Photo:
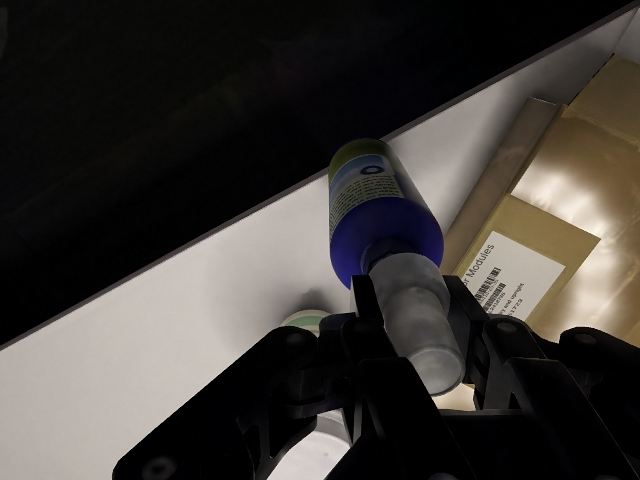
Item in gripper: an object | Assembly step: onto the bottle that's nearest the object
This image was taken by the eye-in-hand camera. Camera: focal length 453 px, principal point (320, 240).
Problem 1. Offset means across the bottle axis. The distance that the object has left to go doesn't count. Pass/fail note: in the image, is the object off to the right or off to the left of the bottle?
Off to the right
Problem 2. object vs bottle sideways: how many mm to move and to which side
2.2 mm, left
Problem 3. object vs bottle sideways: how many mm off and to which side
2.2 mm, right
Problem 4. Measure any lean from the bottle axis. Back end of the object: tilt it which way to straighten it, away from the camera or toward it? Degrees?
Toward the camera, 2°
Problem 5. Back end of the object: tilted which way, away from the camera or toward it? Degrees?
Away from the camera, 2°
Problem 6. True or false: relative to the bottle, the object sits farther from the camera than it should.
False
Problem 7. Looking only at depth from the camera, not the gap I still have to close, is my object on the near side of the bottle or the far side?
It's on the near side.
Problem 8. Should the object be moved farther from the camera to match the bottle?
Yes
